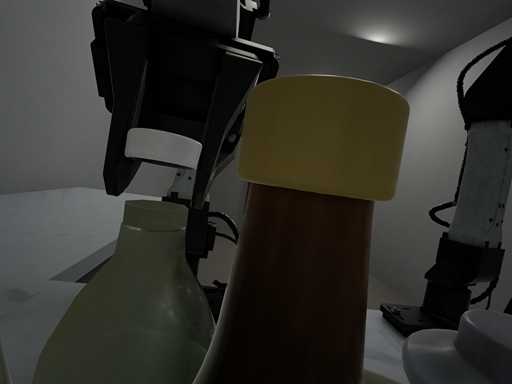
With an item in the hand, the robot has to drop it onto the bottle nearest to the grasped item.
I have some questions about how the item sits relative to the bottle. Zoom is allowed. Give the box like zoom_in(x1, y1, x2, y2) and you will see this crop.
zoom_in(80, 110, 220, 250)
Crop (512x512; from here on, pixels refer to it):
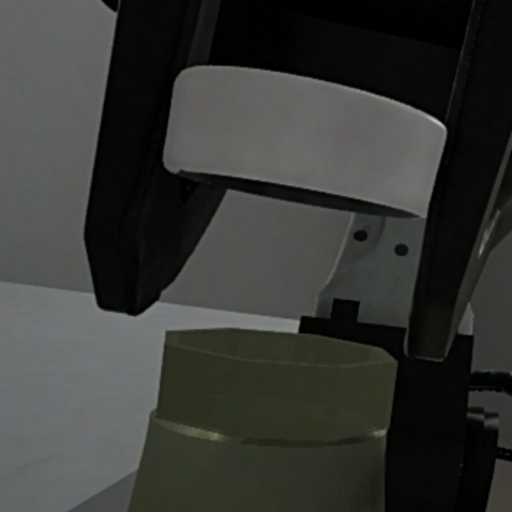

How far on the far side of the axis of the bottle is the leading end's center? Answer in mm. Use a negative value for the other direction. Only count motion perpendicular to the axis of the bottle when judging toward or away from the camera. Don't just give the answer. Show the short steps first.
Leading end at (303, 197), bottle at (282, 346)
Gap along the axis ≈ 17.0 mm
Pushed straight on, it lands at (286, 338)
Its miss has a component of 7.7 px away from the camera
Scale that way ≈ 1.24 px/mm
Offset = 7.7 / 1.24 = 6.2 mm
Final answer: 6.2

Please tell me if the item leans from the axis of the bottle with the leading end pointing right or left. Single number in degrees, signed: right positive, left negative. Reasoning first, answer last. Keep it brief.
Leading end at (303, 197)
10 mm back along its center line: (317, 115)
If it were straight, that would be at (313, 113)
The difference has a component of 3.8 px right
At about 8.94 px/mm, that's 3.8 / 8.94 = 0.4 mm
Its rear end leans asin(0.4 / 10) = 2° that way, so its leading end points left
Final answer: -2

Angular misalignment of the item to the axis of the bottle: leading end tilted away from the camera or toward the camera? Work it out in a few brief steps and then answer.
If it were straight, the item would be seen about 90° from end-on
It's seen about 94° from end-on
Its rear end leans 94 - 90 = 4° away from the camera, so its leading end points toward the camera
Final answer: toward

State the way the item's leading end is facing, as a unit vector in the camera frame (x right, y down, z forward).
[-0.16, 0.99, -0.02]

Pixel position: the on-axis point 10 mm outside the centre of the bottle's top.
(293, 259)
